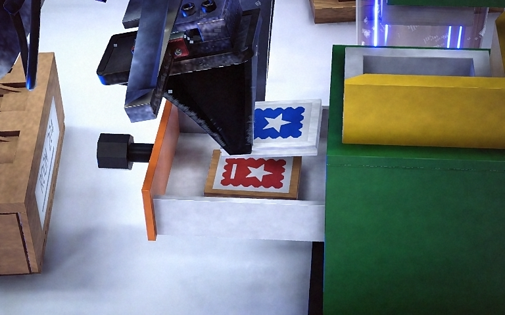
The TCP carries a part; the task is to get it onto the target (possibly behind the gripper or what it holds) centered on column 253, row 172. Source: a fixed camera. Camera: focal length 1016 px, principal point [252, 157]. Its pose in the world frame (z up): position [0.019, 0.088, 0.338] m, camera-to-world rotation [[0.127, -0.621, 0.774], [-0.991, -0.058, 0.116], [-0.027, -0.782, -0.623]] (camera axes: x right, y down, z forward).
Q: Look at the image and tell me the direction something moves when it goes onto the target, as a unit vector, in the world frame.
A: [0.00, 0.00, -1.00]
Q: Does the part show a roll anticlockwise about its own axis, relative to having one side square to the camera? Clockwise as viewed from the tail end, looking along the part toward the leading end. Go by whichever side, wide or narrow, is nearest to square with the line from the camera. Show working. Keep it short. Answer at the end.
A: Across its leading end, its midline runs from [227, 135] to [320, 131]
Square to the camera, that would run from [227, 142] to [319, 124]
So it's rolled about 13° clockwise
Answer: No
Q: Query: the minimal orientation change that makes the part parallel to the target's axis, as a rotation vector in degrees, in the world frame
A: [7, 4, 0]
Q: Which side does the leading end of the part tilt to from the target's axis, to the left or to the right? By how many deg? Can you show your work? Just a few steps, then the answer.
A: Leading end at [273, 133]
10 mm back along its center line: [270, 116]
If it were straight, that would be at [273, 115]
The difference has a component of 3.0 px to the left
At about 2.31 px/mm, that's 3.0 / 2.31 = 1.3 mm
Its tail end leans asin(1.3 / 10) = 7° that way, so its leading end points to the right
Answer: 7 degrees right
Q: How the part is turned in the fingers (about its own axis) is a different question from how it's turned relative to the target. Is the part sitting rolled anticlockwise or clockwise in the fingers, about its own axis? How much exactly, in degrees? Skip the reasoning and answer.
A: 1 degree clockwise
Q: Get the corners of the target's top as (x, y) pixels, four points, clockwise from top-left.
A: [213, 148], [302, 153], [296, 198], [202, 192]
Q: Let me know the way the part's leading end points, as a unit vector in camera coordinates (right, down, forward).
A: [0.16, 0.74, 0.66]
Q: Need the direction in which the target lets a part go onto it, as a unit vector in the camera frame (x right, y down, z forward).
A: [0.03, 0.78, 0.62]
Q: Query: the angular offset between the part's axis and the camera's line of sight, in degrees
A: 50
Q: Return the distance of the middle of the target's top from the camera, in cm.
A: 46.0 cm
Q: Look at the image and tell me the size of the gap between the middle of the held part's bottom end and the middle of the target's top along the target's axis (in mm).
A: 22.1
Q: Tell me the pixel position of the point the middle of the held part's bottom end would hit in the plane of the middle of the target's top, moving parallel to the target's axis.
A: [274, 172]
